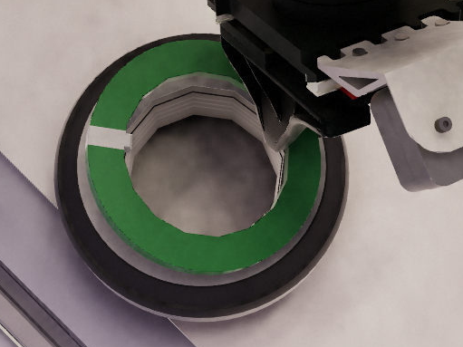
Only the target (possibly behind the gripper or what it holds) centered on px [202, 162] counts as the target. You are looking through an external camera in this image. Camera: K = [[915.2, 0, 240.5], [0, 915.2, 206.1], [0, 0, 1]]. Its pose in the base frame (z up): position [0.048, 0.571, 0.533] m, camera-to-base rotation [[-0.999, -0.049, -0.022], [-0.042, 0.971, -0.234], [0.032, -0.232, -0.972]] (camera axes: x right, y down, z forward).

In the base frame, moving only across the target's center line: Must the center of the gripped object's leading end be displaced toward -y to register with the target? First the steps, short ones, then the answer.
Move to the right ≈ -0.8 mm, along [-1.00, -0.08, 0.00]
Move away from the viewer ≈ 2.8 mm, along [0.08, -1.00, 0.00]
y: -0.8 × -0.08 + 2.8 × -1.0 = -2.7 mm
Answer: Yes

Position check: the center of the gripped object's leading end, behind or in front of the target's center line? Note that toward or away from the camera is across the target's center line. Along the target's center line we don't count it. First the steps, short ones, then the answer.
Leading end at (203, 158), target at (202, 162)
Gap along the axis ≈ 18.0 mm
Pushed straight on, it lands at (203, 167)
Its miss has a component of 5.0 px toward the viewer
Scale that way ≈ 1.76 px/mm
Offset = 5.0 / 1.76 = 2.8 mm
Answer: In front

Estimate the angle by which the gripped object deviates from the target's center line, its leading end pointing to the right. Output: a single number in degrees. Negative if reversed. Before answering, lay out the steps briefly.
Leading end at (203, 158)
10 mm back along its center line: (207, 153)
If it were straight, that would be at (203, 152)
The difference has a component of 4.7 px to the right
At about 1.94 px/mm, that's 4.7 / 1.94 = 2.4 mm
Its upper end leans asin(2.4 / 10) = 14° that way, so its leading end points to the left
Answer: -14

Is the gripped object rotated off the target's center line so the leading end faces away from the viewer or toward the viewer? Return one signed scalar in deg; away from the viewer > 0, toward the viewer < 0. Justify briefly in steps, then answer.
Leading end at (203, 158)
10 mm back along its center line: (207, 153)
If it were straight, that would be at (203, 152)
The difference has a component of 0.4 px toward the viewer
At about 1.85 px/mm, that's 0.4 / 1.85 = 0.2 mm
Its upper end leans asin(0.2 / 10) = 1° that way, so its leading end points away from the viewer
Answer: 1

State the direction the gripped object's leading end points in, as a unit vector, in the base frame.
[0.24, 0.00, -0.97]

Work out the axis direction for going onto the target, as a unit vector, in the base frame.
[0.00, 0.00, -1.00]

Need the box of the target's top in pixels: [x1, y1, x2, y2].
[73, 43, 329, 289]

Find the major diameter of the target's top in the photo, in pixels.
256 px

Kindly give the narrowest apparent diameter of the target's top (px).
245 px

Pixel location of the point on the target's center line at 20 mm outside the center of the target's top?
(201, 152)
